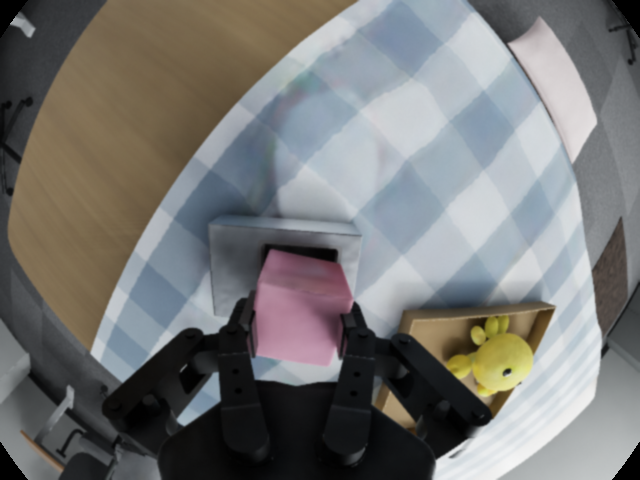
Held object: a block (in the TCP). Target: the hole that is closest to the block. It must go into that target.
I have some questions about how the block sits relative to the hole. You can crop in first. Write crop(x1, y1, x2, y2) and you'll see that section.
crop(230, 210, 380, 360)
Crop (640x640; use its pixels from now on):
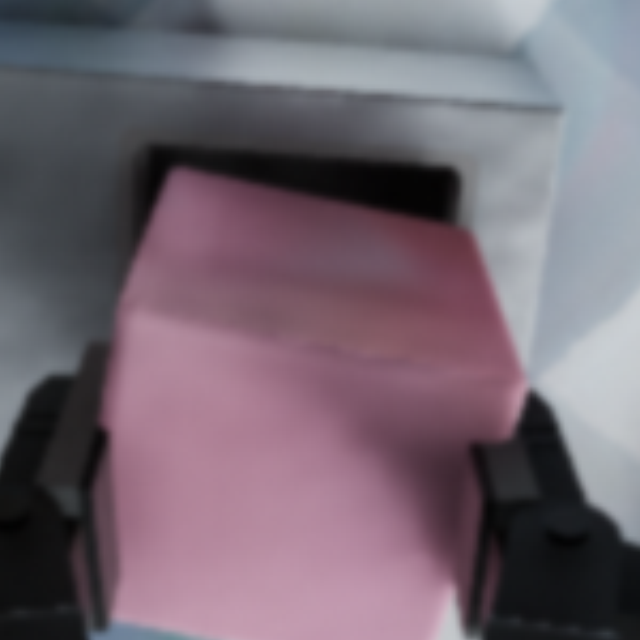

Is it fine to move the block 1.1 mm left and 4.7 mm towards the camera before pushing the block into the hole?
No. Twist the block 8.7° counterclockwise, as seen from its tail end. Then make that move, and push it straight in.

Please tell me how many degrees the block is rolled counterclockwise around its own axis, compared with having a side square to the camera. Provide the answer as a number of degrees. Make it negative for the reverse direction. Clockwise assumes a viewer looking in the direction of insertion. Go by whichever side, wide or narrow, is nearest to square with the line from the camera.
-10.3

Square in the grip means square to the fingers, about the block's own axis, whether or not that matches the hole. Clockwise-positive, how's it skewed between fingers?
+10.9°

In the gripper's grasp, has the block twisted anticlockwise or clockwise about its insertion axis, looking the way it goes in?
Clockwise

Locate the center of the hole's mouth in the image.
(288, 304)

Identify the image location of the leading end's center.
(292, 333)

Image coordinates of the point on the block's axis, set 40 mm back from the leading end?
(288, 472)

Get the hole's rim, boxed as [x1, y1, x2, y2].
[132, 141, 463, 446]

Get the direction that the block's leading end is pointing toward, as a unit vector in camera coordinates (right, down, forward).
[-0.06, -0.28, 0.96]

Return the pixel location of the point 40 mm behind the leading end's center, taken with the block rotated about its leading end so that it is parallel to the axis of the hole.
(280, 473)

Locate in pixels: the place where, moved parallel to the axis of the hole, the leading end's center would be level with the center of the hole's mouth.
(292, 331)

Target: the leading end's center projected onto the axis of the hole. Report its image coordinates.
(288, 306)
